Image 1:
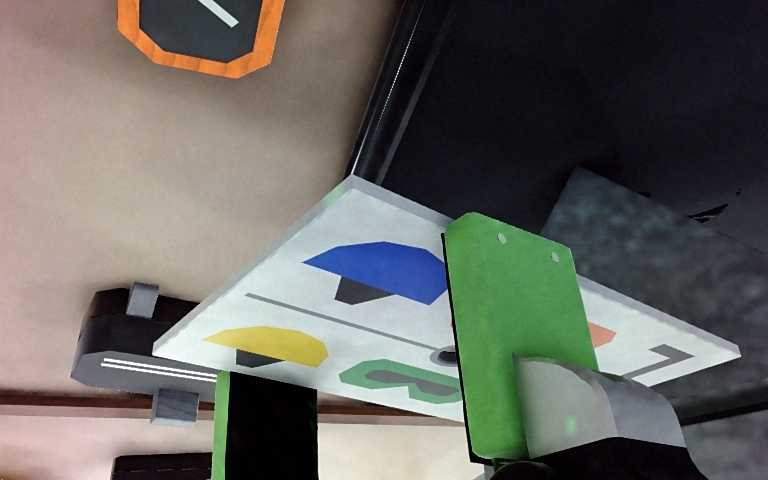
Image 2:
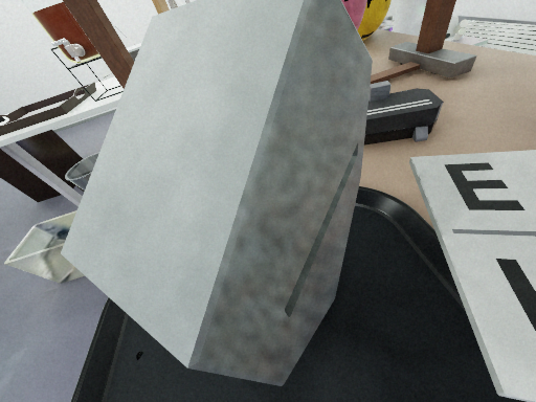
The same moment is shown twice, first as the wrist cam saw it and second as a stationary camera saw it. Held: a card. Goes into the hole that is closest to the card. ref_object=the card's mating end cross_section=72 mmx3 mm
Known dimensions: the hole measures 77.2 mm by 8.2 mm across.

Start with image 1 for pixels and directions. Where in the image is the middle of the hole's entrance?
x=643, y=419
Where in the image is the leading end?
x=607, y=394
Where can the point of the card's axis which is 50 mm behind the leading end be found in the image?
x=474, y=354
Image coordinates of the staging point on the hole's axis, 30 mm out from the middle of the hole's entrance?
x=612, y=395
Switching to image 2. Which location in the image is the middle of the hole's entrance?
x=331, y=210
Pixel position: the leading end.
x=438, y=233
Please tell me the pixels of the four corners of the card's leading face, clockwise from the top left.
x=410, y=157, x=505, y=393, x=496, y=393, x=408, y=163
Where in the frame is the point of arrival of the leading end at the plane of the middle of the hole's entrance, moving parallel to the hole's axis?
x=332, y=209
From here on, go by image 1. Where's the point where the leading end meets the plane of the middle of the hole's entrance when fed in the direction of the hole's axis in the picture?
x=641, y=419
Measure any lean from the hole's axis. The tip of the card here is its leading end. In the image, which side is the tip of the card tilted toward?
Right
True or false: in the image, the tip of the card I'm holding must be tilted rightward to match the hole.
False
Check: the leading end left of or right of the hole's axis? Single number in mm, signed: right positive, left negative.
-0.8
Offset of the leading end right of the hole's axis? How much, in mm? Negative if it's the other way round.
-0.8
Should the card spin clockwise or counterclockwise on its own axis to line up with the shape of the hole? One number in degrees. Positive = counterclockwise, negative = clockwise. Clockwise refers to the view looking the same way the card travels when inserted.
1
